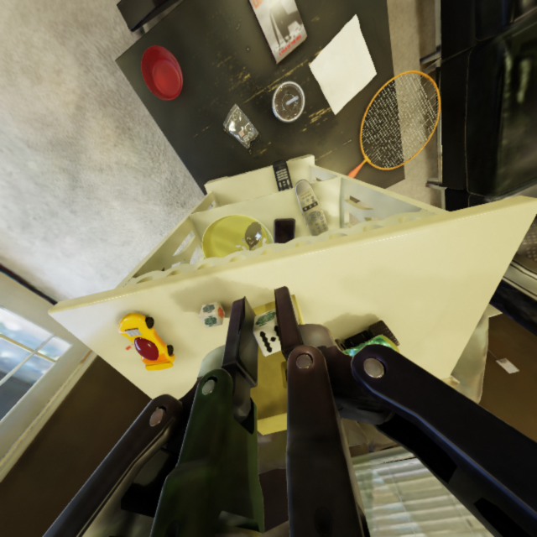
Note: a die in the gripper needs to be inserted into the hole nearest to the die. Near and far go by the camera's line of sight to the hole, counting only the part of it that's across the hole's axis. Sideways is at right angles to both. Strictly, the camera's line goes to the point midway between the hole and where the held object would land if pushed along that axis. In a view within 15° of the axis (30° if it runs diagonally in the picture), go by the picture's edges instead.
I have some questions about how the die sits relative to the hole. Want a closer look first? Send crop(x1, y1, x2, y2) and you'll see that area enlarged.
crop(250, 290, 370, 410)
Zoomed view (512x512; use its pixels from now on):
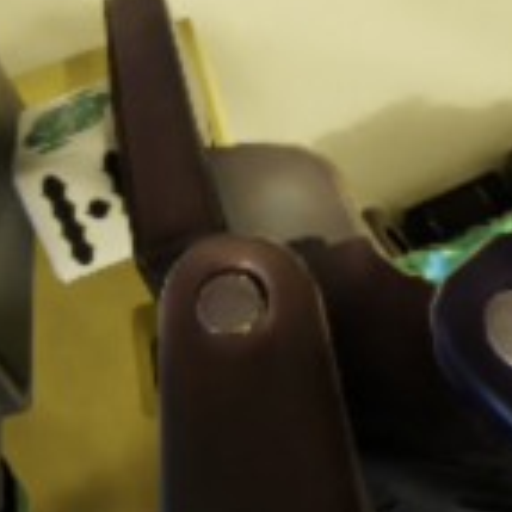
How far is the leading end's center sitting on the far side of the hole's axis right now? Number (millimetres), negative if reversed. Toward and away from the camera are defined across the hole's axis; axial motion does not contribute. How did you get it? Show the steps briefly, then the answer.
Leading end at [115, 224], hole at [188, 346]
Gap along the axis ≈ 31.7 mm
Pushed straight in, it lands at [188, 348]
Its miss has a component of 1.0 px toward the camera
Scale that way ≈ 6.57 px/mm
Offset = 1.0 / 6.57 = 0.2 mm
Answer: -0.2
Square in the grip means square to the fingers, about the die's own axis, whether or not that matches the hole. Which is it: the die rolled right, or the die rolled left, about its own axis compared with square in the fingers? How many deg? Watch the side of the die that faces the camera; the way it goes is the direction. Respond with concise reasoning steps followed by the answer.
Across its leading end, its midline runs from [57, 247] to [172, 201]
Square in the fingers, that would run from [57, 241] to [174, 207]
So it's rolled about 9° right
Answer: 9 deg right
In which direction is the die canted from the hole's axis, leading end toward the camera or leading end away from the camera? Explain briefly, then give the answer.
Leading end at [115, 224]
10 mm back along its center line: [87, 159]
If it were straight, that would be at [86, 177]
The difference has a component of 18.4 px away from the camera
At about 6.17 px/mm, that's 18.4 / 6.17 = 3.0 mm
Its tail end leans asin(3.0 / 10) = 17° that way, so its leading end points toward the camera
Answer: toward
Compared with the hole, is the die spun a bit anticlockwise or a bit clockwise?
anticlockwise
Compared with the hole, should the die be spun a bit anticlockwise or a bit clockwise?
clockwise
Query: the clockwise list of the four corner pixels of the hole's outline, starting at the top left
[129, 308], [230, 278], [257, 390], [143, 421]
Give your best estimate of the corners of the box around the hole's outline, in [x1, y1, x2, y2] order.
[129, 278, 257, 421]
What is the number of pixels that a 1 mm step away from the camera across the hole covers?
6.6
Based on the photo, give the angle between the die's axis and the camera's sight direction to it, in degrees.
57
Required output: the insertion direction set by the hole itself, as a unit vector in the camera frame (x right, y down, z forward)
[0.36, 0.77, 0.52]
